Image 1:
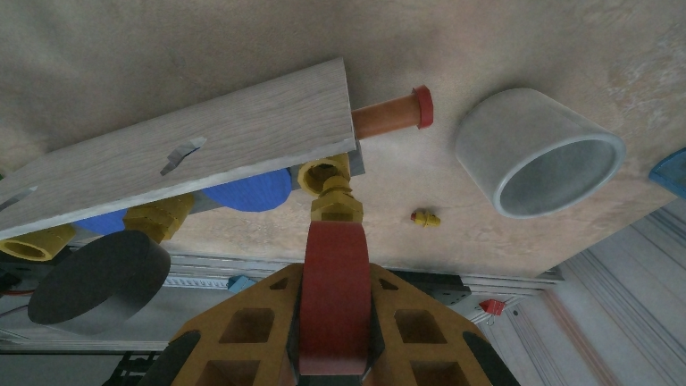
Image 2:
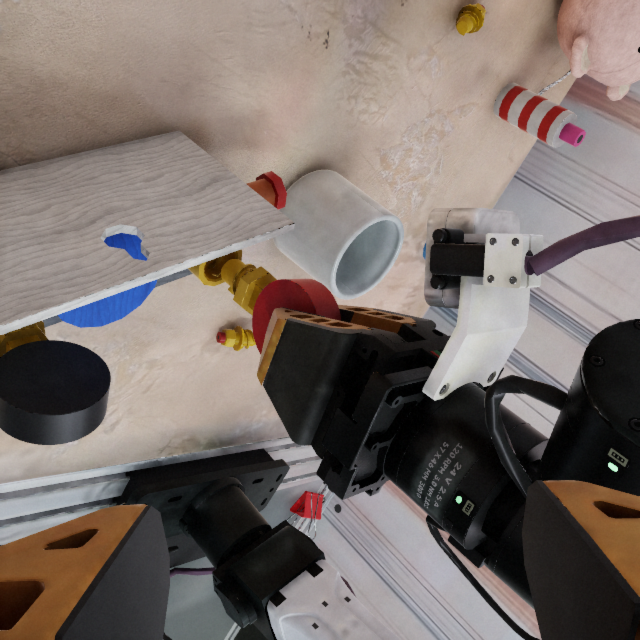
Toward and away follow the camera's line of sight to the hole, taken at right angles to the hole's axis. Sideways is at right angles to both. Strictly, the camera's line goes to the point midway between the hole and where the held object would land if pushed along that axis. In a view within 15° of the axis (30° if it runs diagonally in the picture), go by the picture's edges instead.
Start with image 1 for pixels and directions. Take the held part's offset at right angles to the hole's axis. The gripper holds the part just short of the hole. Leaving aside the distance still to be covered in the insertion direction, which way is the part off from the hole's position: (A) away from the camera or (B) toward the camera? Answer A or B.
A
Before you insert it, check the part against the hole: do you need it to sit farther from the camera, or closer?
Closer
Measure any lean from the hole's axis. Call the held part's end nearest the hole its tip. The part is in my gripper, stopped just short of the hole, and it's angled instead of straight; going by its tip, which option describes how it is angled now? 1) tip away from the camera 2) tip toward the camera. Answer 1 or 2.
1
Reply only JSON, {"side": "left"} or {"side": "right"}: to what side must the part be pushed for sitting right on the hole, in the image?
{"side": "left"}
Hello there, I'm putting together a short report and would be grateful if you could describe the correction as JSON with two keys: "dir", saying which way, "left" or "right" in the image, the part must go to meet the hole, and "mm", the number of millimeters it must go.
{"dir": "left", "mm": 7.2}
